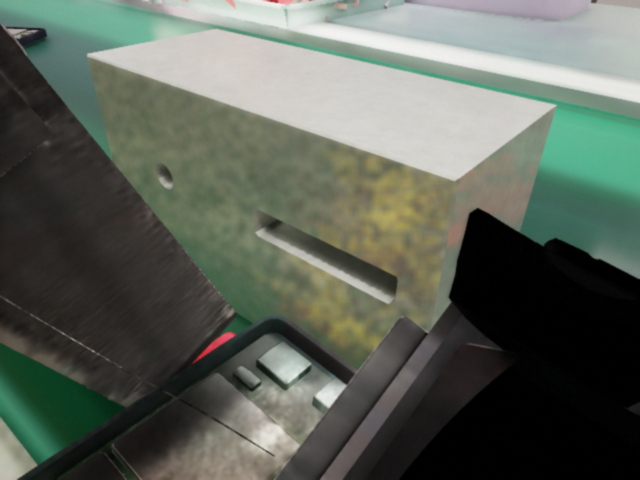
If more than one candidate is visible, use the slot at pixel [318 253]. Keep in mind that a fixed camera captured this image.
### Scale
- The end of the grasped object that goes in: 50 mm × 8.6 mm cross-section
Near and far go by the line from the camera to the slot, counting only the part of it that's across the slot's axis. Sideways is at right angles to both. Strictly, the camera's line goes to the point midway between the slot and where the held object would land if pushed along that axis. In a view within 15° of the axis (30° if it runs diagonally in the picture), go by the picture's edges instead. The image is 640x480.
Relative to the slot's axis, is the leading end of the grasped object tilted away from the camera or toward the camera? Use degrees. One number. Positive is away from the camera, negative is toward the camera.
2.3
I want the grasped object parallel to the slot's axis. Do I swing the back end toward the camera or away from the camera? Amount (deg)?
Away, 2.3°
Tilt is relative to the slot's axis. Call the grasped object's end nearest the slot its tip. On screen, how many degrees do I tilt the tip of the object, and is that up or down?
2.0°, up
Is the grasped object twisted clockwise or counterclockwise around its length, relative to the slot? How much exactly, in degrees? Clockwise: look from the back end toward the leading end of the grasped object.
Clockwise, 6.1°
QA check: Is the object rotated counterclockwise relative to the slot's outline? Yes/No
No
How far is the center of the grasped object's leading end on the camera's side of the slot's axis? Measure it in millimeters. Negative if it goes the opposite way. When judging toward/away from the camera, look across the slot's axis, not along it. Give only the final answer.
15.8
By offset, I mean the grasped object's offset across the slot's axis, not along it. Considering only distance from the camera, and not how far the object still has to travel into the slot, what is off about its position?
It is too close to the camera
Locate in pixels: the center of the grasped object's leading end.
(357, 383)
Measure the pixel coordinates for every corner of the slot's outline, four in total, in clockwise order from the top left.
(252, 207), (398, 277), (394, 307), (254, 234)
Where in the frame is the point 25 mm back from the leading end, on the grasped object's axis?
(273, 463)
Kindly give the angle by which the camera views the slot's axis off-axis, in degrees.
51.3°
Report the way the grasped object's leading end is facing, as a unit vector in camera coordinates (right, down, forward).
[0.64, -0.38, 0.67]
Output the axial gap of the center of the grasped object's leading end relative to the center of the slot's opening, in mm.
27.2 mm
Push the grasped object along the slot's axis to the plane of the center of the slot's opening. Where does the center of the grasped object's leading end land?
(422, 316)
